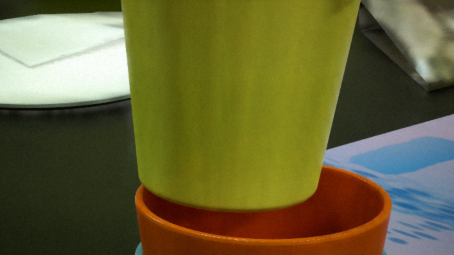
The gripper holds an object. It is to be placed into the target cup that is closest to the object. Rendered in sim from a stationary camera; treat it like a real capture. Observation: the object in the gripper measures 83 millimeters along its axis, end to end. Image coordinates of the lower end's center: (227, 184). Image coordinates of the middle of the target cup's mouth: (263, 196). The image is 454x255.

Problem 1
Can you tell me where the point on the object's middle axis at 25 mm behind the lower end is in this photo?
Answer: (232, 106)
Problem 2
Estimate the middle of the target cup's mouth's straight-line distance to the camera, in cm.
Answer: 55.9 cm
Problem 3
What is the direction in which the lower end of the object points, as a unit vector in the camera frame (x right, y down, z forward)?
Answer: [-0.06, 0.95, 0.29]
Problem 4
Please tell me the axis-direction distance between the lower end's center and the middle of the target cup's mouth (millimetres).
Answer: 2
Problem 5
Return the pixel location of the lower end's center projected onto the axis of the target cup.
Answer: (263, 191)
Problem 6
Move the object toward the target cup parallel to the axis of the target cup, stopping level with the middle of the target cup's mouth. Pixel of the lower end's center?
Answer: (227, 189)
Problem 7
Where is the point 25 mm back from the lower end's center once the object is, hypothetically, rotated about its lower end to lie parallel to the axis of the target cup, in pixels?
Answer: (229, 106)
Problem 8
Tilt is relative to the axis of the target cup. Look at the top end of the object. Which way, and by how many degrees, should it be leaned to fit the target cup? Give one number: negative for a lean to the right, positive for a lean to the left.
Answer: +2.5°
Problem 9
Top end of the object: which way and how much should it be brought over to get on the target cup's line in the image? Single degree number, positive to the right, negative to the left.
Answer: -2.5°
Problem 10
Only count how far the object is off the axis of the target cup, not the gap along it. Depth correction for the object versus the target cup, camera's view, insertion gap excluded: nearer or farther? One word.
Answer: nearer
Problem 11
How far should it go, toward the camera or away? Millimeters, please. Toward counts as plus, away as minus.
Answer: +6 mm
